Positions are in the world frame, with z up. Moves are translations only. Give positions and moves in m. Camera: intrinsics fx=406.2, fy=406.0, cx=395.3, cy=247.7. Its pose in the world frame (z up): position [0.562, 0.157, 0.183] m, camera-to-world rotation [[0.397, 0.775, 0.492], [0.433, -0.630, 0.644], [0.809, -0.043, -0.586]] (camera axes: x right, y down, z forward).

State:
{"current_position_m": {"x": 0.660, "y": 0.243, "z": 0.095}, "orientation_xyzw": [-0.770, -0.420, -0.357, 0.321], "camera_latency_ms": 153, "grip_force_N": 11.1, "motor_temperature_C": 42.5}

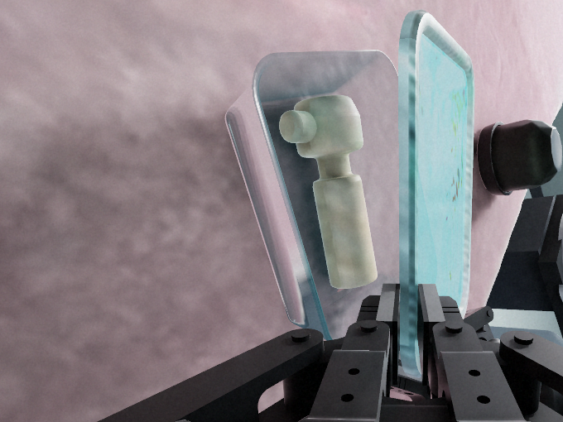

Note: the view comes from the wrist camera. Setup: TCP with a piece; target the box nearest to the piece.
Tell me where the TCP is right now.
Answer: {"x": 0.660, "y": 0.243, "z": 0.095}

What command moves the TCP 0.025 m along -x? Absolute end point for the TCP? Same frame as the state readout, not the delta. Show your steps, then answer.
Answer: Now at {"x": 0.660, "y": 0.243, "z": 0.095}
Move by {"x": -0.025, "y": 0.000, "z": 0.000}
x: 0.660 - 0.025 = 0.635
y: 0.243 + 0.000 = 0.243
z: 0.095 + 0.000 = 0.095
Answer: {"x": 0.635, "y": 0.243, "z": 0.095}

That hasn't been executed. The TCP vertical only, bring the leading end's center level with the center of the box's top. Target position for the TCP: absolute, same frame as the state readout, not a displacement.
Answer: {"x": 0.660, "y": 0.243, "z": 0.055}
